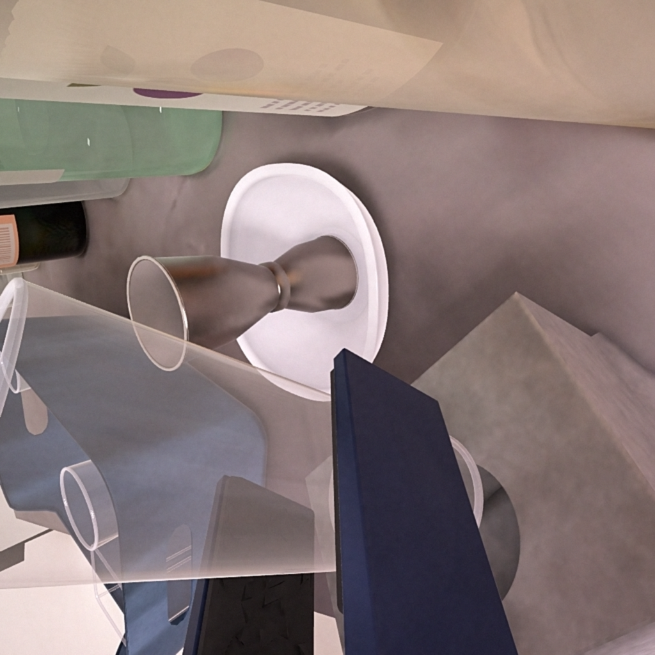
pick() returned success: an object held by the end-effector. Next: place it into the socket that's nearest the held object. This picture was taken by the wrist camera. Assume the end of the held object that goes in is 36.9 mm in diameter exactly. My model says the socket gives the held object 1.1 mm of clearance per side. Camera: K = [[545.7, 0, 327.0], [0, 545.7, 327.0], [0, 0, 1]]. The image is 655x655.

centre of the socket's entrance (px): (452, 536)
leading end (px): (429, 498)
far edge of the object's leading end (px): (384, 491)
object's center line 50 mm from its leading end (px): (268, 471)
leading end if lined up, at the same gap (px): (432, 533)
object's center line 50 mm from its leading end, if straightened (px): (270, 466)
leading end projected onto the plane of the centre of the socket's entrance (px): (448, 501)
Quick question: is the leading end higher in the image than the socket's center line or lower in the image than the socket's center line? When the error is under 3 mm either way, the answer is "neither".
higher
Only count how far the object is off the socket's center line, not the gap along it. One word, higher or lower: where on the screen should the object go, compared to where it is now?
lower
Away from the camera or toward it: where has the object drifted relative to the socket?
Away from it
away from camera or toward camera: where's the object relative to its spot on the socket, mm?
away from camera, 2.2 mm
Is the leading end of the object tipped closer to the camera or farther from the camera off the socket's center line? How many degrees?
0 degrees
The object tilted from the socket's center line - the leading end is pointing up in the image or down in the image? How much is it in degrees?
up, 1 degree
